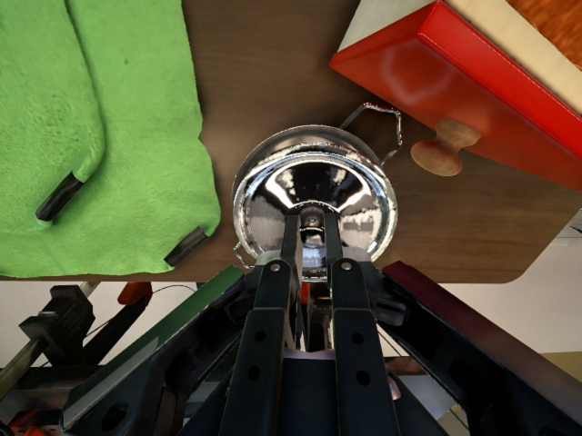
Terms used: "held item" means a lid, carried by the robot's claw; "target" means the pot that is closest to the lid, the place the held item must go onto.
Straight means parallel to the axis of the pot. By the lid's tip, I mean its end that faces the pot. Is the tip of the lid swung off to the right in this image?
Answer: Yes.
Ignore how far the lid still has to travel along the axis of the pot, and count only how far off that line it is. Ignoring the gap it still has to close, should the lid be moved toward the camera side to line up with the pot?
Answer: Yes
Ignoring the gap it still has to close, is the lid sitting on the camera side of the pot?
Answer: No
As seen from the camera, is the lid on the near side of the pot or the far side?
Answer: far
